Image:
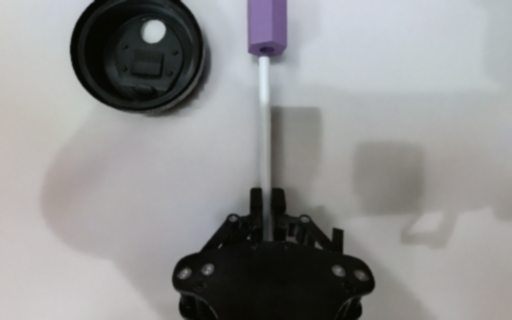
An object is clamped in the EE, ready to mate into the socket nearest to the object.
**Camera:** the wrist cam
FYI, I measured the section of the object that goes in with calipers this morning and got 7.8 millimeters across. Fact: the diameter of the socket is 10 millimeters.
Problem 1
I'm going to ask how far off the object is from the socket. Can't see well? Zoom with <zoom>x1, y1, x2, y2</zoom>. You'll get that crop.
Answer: <zoom>200, 30, 300, 130</zoom>
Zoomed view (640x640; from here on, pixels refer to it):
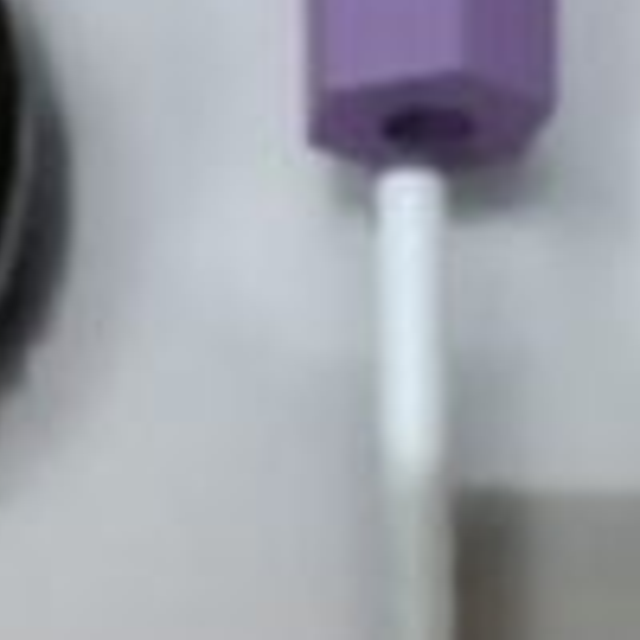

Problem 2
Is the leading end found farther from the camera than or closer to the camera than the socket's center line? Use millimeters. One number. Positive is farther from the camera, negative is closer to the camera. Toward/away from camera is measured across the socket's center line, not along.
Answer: +3.4
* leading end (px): [409, 182]
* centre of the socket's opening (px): [428, 128]
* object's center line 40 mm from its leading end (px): [411, 556]
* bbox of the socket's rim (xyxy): [381, 107, 475, 147]
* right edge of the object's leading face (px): [445, 181]
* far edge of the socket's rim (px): [428, 147]
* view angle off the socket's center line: 67°
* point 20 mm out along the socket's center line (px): [430, 318]
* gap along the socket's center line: 4.3 mm
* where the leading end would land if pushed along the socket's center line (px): [409, 142]
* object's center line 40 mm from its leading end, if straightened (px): [413, 554]
